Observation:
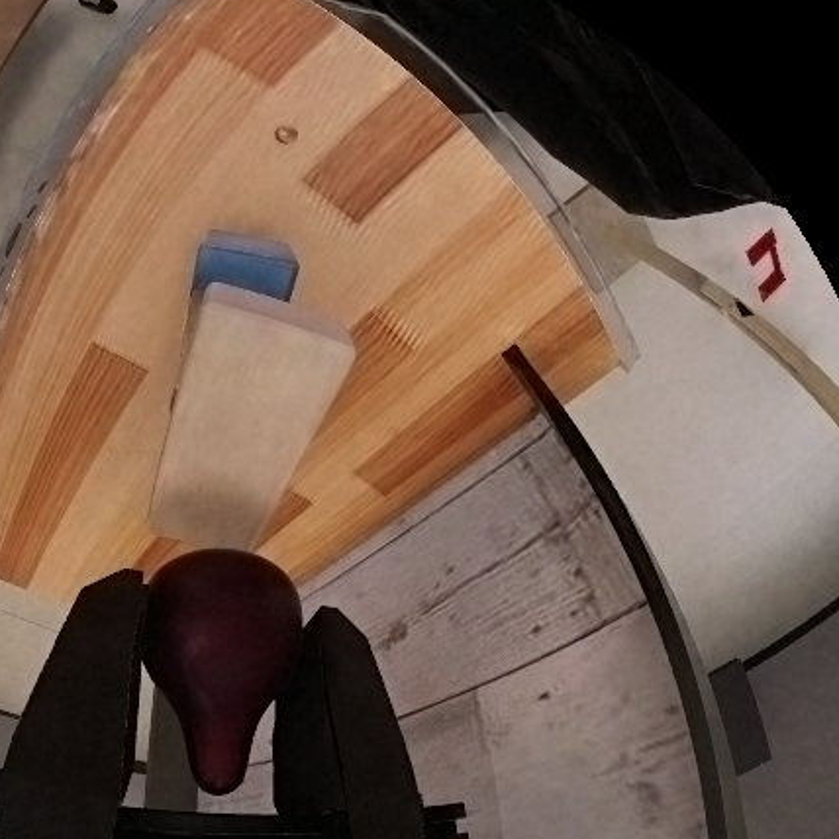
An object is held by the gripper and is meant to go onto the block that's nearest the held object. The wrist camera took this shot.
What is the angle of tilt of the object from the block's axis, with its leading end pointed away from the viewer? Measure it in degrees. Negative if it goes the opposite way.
-1

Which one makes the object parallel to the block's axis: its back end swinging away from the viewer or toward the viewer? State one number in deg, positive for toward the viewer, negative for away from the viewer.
1

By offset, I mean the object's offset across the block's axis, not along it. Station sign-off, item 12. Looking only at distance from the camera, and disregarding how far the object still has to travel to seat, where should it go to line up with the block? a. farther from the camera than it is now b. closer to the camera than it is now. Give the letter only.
b

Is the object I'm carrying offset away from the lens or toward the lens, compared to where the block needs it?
It's offset away from the lens.

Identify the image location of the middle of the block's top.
[233, 456]

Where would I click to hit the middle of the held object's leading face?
[221, 581]

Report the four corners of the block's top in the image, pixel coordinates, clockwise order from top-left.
[203, 302], [362, 353], [252, 557], [143, 535]

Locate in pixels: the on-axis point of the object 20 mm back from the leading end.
[219, 670]

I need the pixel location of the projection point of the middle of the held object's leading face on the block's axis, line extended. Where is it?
[231, 524]

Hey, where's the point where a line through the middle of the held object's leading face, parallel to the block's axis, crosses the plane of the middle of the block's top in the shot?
[224, 514]
